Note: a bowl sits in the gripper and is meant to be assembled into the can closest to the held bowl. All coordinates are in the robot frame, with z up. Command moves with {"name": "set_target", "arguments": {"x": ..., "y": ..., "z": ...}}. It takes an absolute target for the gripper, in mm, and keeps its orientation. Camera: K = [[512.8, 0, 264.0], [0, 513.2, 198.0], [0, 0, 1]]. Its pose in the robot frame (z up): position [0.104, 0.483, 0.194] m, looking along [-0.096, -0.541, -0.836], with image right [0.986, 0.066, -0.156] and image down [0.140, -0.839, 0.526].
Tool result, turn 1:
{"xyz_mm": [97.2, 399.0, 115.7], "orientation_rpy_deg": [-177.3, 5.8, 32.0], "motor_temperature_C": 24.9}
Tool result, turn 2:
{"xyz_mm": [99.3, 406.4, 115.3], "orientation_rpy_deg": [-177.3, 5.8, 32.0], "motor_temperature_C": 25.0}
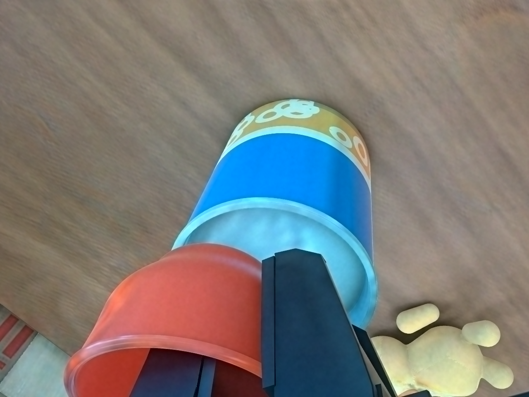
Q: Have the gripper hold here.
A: {"name": "set_target", "arguments": {"x": 99.3, "y": 406.4, "z": 115.3}}

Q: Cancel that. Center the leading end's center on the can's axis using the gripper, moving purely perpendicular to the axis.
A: {"name": "set_target", "arguments": {"x": 109.4, "y": 381.0, "z": 115.3}}

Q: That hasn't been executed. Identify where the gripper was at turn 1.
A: [97.2, 399.0, 115.7]

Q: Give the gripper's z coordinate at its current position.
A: 115.3

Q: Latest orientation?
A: [-177.3, 5.8, 32.0]
